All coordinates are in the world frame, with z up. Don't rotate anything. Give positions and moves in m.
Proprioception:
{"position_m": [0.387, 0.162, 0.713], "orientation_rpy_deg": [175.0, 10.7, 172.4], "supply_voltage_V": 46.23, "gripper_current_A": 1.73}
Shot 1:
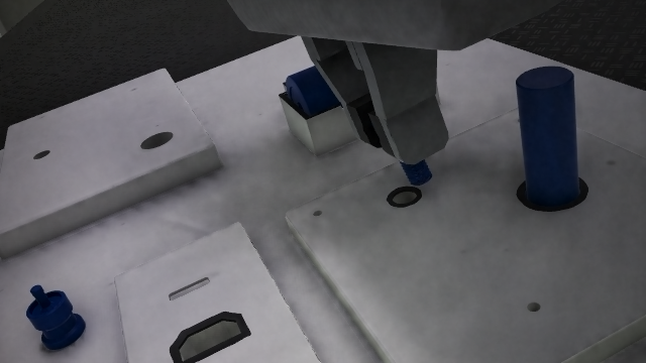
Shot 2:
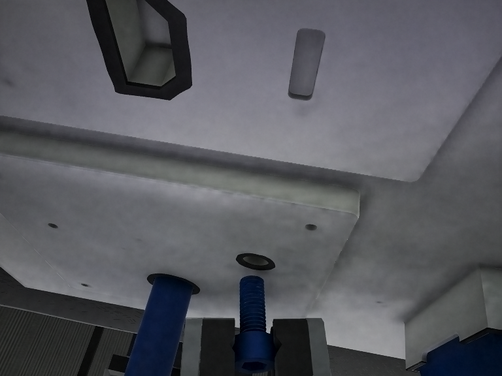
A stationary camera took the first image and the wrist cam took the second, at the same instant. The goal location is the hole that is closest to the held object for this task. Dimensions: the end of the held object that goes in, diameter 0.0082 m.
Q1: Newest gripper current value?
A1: 1.73 A
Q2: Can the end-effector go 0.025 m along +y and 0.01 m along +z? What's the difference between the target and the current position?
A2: [0.000, 0.025, 0.010]
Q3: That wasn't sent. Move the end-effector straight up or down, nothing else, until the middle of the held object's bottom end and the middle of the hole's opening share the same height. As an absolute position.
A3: [0.387, 0.162, 0.709]
